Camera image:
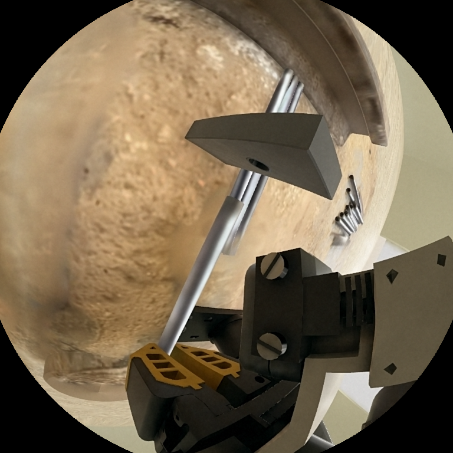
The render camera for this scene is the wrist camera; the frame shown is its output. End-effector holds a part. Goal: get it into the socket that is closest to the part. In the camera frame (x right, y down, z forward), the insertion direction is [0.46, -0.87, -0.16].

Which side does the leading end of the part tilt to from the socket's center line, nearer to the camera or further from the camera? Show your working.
Leading end at [235, 200]
50 mm back along its center line: [198, 277]
If it were straight, that would be at [198, 271]
The difference has a component of 6.7 px nearer to the camera
At about 0.75 px/mm, that's 6.7 / 0.75 = 8.9 mm
Its back end leans asin(8.9 / 50) = 10° that way, so its leading end points further from the camera
Answer: Further

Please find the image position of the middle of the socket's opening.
[258, 164]

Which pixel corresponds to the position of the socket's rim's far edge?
[257, 167]

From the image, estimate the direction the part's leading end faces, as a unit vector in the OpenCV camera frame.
[0.44, -0.90, 0.02]

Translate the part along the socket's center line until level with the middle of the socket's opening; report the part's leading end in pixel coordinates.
[255, 162]
